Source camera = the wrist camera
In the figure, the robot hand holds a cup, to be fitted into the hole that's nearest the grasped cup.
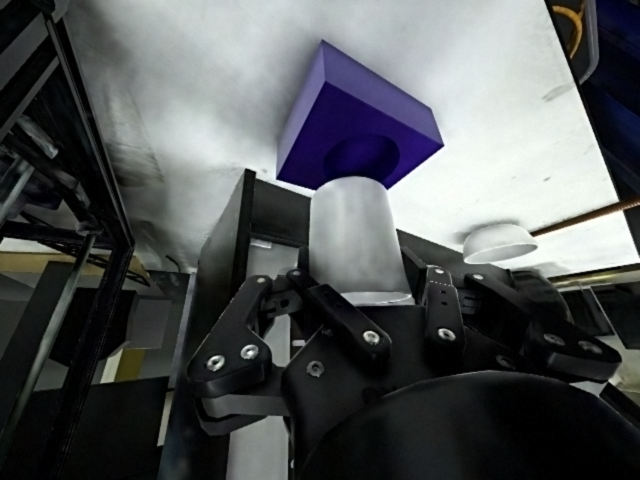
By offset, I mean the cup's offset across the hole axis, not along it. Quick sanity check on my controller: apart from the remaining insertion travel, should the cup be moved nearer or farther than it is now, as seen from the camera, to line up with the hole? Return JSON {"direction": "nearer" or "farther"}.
{"direction": "nearer"}
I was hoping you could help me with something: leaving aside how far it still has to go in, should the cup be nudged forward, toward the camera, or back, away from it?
forward
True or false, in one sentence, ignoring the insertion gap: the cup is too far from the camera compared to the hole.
True, it is too far from the camera.
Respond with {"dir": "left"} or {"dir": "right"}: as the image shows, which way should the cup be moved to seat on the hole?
{"dir": "right"}
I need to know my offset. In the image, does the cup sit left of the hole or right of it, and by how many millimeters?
Left of it, 13 mm
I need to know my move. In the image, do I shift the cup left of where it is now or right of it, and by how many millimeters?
Right of it, 13 mm
